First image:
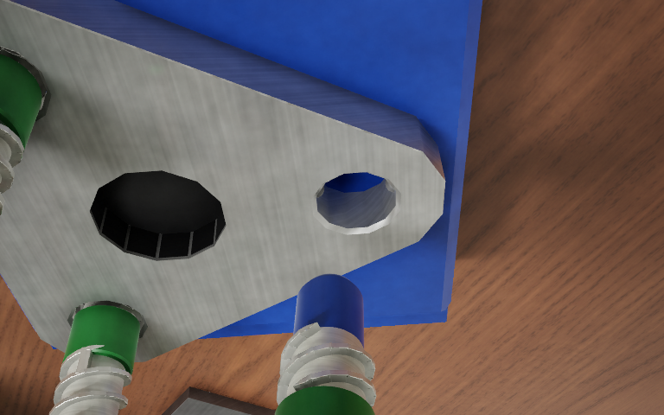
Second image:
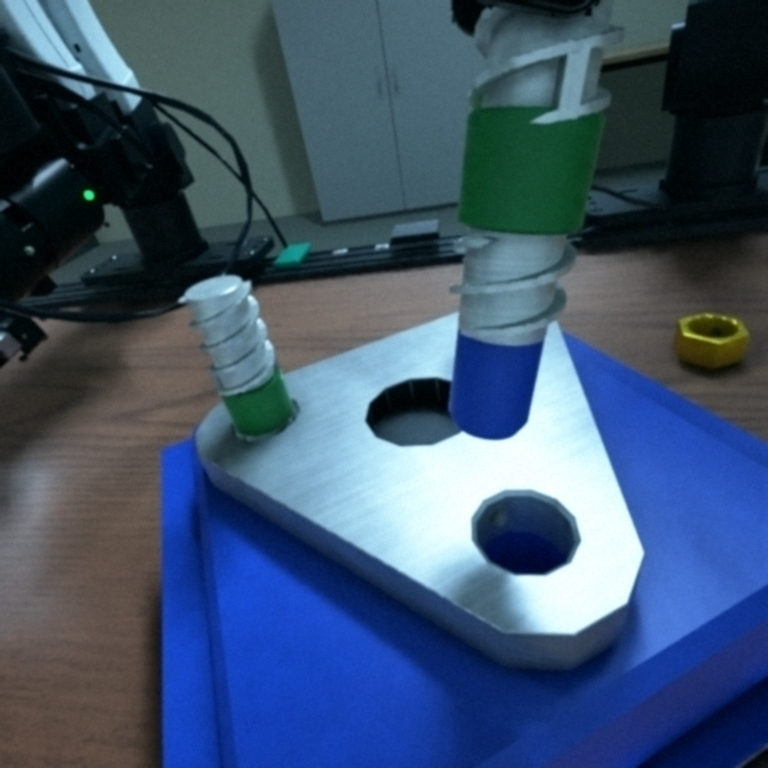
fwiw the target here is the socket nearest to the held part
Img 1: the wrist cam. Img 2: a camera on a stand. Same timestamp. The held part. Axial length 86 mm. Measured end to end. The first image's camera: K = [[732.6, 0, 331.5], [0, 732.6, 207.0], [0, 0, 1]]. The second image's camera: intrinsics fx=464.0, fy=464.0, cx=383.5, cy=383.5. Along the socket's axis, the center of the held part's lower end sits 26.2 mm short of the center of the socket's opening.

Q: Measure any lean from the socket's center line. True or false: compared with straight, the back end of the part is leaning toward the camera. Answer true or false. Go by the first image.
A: true
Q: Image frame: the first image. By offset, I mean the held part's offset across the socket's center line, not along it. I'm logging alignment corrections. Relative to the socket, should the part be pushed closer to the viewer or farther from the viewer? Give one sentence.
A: It should be pushed closer to the viewer.
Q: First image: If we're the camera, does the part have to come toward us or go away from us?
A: toward us
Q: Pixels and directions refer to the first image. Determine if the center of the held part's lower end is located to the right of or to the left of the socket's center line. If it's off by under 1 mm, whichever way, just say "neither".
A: Left
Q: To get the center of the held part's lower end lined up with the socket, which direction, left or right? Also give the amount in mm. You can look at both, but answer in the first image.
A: 8.2 mm right
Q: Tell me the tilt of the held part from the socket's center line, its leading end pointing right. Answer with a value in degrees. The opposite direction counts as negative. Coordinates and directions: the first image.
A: 3
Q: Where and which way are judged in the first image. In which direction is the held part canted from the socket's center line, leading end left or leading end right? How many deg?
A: 3 deg right
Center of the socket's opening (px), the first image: (356, 204)
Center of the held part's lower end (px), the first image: (330, 294)
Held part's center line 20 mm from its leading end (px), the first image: (327, 352)
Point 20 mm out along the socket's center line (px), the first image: (362, 263)
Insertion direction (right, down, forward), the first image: [-0.04, -0.72, 0.69]
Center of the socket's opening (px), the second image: (523, 528)
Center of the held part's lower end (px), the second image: (486, 424)
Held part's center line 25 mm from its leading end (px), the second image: (504, 305)
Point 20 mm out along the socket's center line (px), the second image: (524, 464)
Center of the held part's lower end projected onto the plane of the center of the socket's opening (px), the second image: (491, 509)
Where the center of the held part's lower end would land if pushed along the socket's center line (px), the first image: (326, 214)
